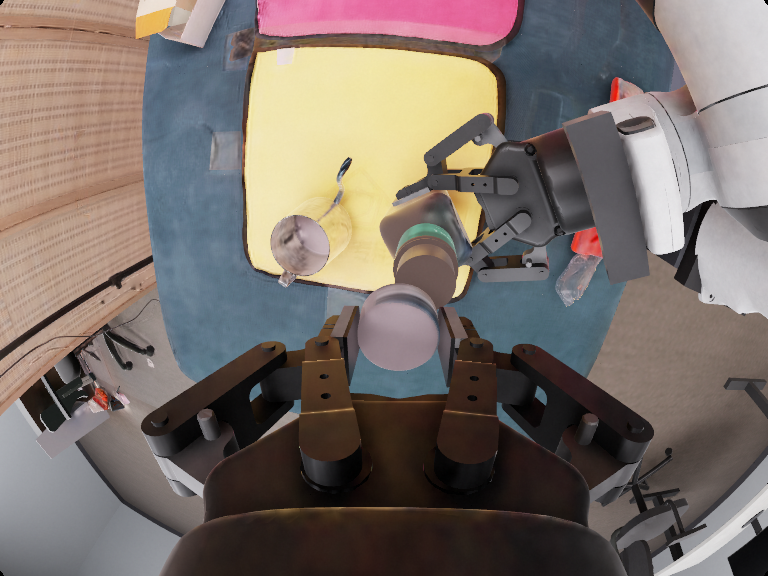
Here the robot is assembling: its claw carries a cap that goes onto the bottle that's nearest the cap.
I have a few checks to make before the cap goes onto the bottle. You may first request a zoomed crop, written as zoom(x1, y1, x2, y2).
zoom(310, 160, 510, 360)
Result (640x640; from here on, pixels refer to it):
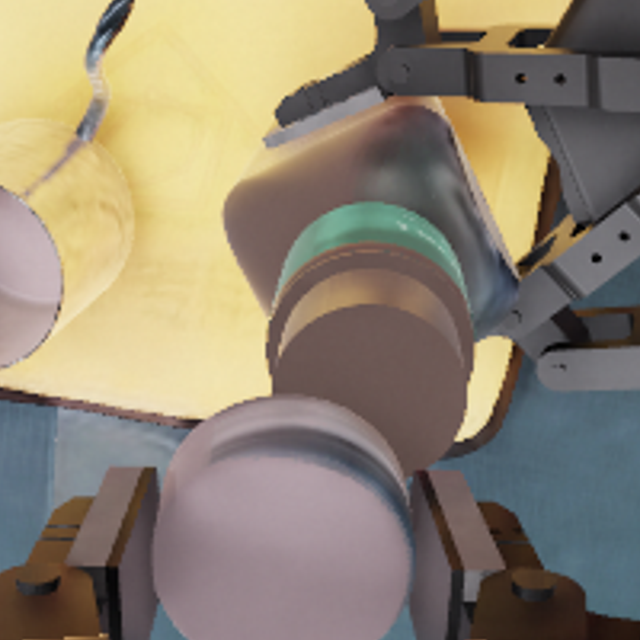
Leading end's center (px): x=284, y=506
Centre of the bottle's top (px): x=369, y=398
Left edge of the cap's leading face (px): x=162, y=494
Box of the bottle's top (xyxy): [271, 304, 468, 485]
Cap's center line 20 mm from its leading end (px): x=283, y=573
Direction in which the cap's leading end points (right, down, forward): [0.05, -0.40, 0.91]
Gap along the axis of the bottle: 7.8 mm
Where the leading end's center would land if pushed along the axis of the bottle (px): x=289, y=482
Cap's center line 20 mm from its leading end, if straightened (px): x=270, y=575
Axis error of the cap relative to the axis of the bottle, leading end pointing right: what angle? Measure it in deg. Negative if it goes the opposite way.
-5
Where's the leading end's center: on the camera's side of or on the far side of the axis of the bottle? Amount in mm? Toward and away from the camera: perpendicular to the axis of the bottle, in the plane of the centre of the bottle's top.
Far side, 17.1 mm
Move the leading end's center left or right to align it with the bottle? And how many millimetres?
Right, 11.2 mm
